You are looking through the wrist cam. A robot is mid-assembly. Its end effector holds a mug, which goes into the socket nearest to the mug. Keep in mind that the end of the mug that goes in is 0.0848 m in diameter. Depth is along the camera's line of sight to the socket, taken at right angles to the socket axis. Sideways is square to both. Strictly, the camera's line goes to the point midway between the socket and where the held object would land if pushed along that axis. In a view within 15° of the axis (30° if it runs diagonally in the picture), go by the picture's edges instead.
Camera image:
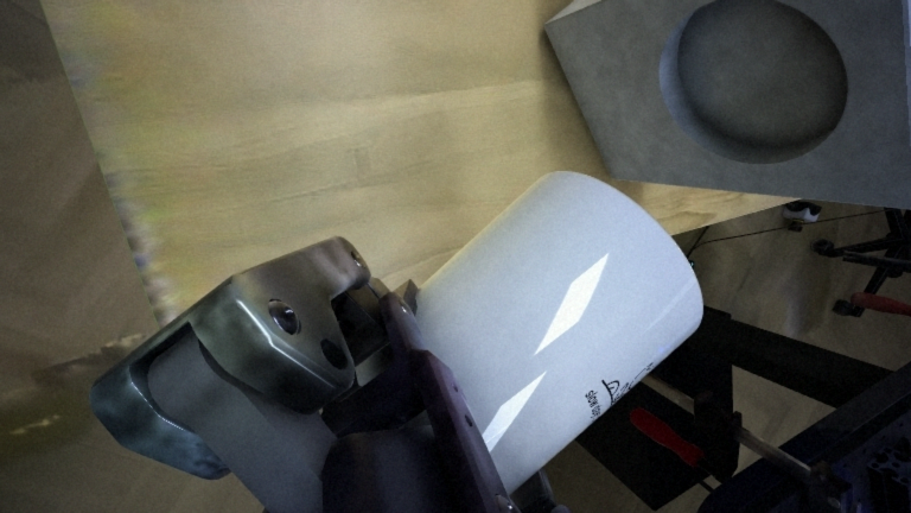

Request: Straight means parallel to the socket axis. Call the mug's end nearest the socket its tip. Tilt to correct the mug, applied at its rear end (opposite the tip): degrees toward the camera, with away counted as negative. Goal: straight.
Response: -3°

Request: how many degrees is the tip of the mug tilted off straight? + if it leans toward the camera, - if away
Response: -3°

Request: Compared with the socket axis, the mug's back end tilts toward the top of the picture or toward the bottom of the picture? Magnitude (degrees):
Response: 1° up

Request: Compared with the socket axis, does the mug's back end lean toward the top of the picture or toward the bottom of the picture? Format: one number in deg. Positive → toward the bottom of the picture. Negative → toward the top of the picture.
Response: -1

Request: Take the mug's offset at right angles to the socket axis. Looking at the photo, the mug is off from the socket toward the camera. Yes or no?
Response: Yes

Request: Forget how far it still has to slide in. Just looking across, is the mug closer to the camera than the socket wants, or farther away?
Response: closer

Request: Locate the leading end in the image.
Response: (605, 257)

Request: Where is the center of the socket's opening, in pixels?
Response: (738, 90)

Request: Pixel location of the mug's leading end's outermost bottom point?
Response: (683, 336)

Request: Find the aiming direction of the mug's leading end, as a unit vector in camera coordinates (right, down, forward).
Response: [0.76, -0.61, 0.22]

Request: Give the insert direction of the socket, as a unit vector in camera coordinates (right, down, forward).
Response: [0.75, -0.64, 0.17]

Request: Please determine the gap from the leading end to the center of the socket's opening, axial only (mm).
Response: 111.9

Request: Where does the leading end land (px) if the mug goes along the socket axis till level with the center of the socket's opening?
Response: (773, 99)

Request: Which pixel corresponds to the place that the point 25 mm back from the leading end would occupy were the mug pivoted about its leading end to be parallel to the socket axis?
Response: (563, 297)
